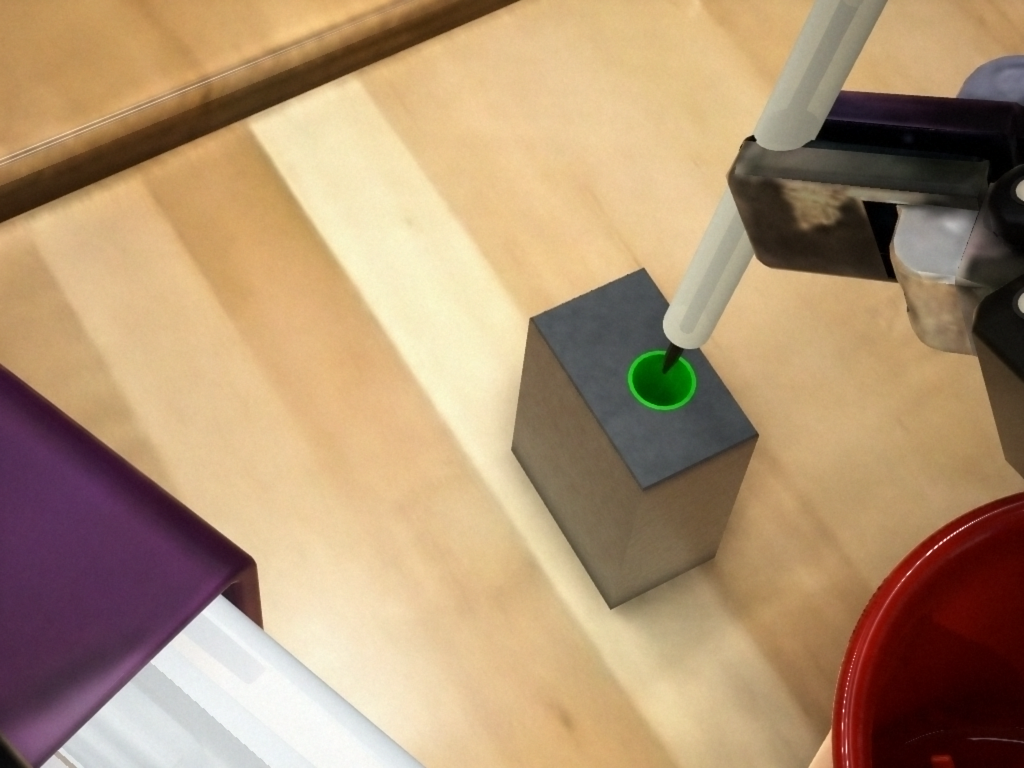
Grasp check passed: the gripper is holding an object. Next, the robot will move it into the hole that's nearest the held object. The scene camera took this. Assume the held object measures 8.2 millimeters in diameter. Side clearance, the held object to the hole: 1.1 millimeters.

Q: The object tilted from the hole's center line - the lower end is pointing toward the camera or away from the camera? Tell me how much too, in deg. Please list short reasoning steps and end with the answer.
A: Lower end at (664, 371)
50 mm back along its center line: (741, 218)
If it were straight, that would be at (708, 204)
The difference has a component of 3.9 px toward the camera
At about 5.44 px/mm, that's 3.9 / 5.44 = 0.7 mm
Its top leans asin(0.7 / 50) = 1° that way, so its lower end points away from the camera
So: Away, 1°

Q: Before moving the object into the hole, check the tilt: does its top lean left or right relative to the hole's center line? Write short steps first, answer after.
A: Lower end at (664, 371)
50 mm back along its center line: (741, 218)
If it were straight, that would be at (708, 204)
The difference has a component of 35.6 px right
At about 6.71 px/mm, that's 35.6 / 6.71 = 5.3 mm
Its top leans asin(5.3 / 50) = 6° that way, so its lower end points left
So: Right

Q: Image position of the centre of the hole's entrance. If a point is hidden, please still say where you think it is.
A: (662, 380)

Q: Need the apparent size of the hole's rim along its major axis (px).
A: 60 px

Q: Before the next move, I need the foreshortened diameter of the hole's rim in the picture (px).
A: 51 px

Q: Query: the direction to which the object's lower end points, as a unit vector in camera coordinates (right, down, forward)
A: [-0.16, 0.45, 0.88]

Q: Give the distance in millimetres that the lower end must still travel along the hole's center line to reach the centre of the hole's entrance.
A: 2.3 mm

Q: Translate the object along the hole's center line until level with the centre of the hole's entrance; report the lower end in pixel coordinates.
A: (662, 378)
